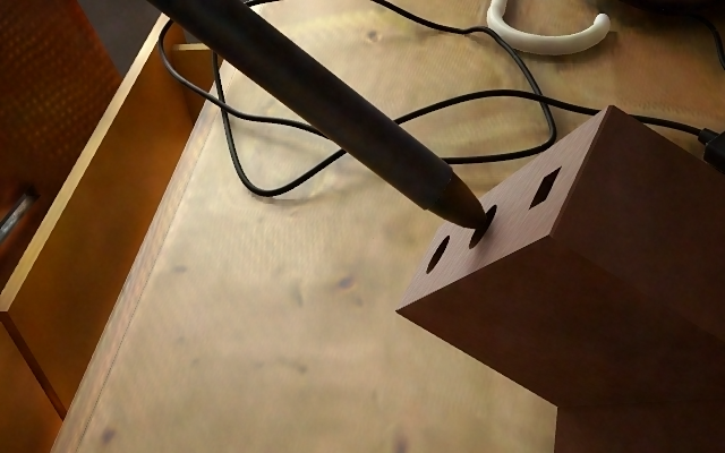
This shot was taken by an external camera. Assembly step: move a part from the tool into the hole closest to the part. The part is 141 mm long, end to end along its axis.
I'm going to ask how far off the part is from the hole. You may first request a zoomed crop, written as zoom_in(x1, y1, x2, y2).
zoom_in(330, 100, 580, 350)
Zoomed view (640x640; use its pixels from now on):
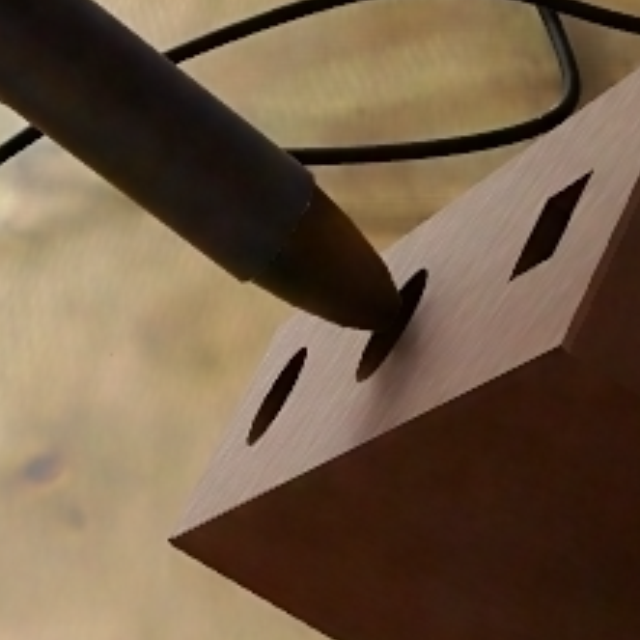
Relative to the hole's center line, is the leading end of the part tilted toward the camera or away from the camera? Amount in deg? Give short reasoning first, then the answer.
If it were straight, the part would be seen about 78° from end-on
It's seen about 65° from end-on
Its tail end leans 78 - 65 = 13° toward the camera, so its leading end points away from the camera
Answer: 13 degrees away
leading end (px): (391, 317)
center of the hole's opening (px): (391, 325)
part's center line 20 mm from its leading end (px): (201, 170)
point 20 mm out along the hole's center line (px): (179, 197)
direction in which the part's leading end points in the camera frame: [0.77, 0.56, 0.31]
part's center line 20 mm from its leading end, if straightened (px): (175, 187)
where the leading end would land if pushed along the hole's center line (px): (402, 324)
